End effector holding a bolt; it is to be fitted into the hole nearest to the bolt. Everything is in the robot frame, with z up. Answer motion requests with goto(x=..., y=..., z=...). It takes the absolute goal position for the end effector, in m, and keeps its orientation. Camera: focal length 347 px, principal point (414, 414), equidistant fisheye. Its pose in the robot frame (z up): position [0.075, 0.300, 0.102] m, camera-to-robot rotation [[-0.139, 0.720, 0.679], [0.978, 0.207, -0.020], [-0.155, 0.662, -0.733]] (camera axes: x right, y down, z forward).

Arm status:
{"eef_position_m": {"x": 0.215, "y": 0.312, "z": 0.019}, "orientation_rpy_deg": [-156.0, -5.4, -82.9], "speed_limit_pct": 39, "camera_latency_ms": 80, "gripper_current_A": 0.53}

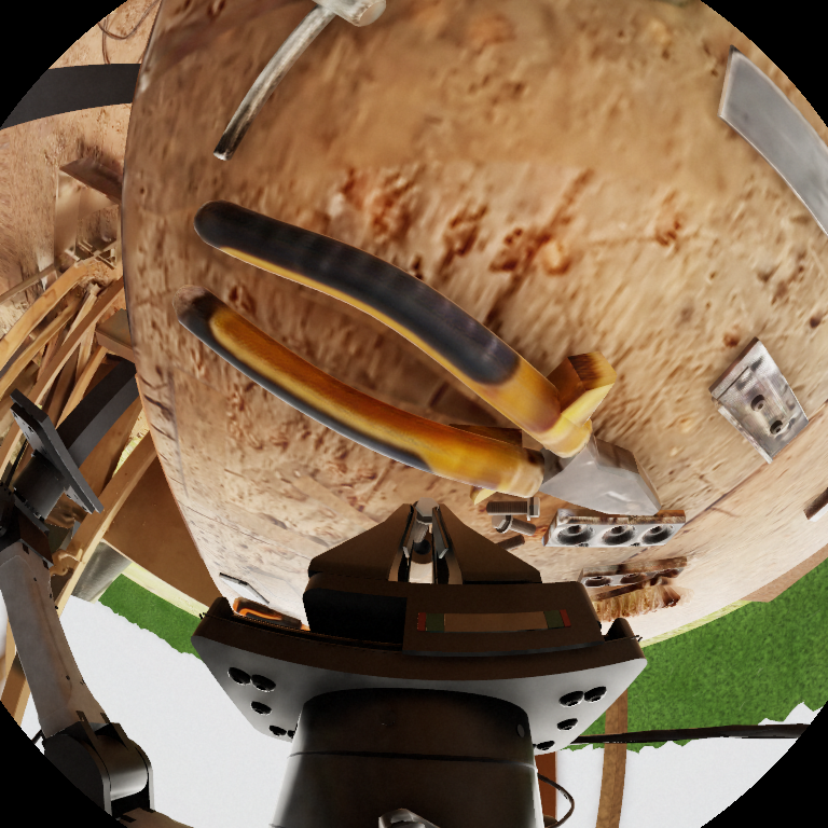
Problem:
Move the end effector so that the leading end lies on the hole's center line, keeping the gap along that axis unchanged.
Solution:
goto(x=0.215, y=0.316, z=0.022)
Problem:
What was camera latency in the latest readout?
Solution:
80 ms
